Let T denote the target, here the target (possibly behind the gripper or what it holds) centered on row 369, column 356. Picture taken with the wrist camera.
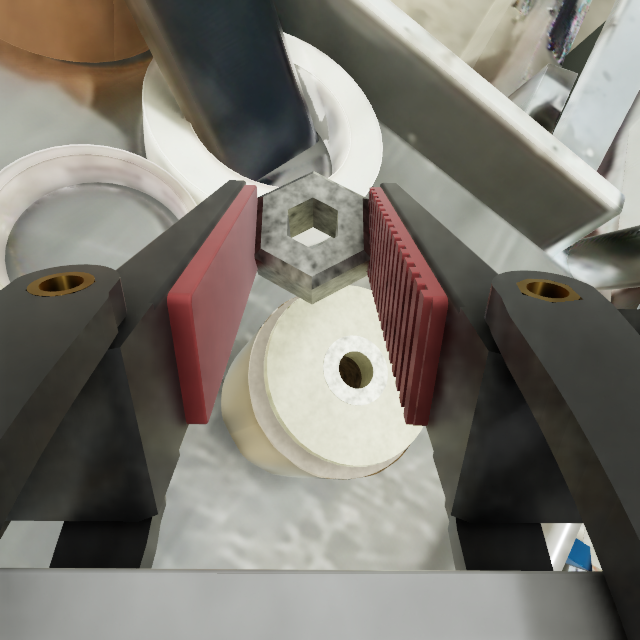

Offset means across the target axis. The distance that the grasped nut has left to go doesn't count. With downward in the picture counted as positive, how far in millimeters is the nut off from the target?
-25.8 mm
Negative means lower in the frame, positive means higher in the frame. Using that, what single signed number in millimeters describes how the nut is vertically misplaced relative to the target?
+25.8 mm
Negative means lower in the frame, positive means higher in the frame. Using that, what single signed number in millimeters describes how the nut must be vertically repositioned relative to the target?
-25.8 mm
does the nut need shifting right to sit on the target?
yes
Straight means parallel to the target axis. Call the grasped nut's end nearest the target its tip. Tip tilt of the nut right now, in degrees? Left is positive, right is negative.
-20°
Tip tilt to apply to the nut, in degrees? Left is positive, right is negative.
+20°
